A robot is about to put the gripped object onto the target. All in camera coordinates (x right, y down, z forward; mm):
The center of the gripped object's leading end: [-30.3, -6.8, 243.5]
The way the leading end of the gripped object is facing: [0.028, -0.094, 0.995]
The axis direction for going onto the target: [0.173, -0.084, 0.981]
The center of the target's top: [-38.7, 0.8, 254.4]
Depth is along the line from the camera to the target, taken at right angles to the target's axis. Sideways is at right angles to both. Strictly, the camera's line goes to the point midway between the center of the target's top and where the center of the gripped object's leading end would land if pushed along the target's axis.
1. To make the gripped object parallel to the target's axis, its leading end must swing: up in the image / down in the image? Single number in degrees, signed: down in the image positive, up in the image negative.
+2
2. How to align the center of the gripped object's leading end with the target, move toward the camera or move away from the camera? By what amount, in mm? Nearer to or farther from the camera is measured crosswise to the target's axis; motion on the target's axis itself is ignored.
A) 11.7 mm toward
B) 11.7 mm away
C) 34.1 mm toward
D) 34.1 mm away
B
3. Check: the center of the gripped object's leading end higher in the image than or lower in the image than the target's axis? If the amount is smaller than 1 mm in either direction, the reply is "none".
Higher
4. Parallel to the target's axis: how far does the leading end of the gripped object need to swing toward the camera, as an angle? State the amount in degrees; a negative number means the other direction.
+8
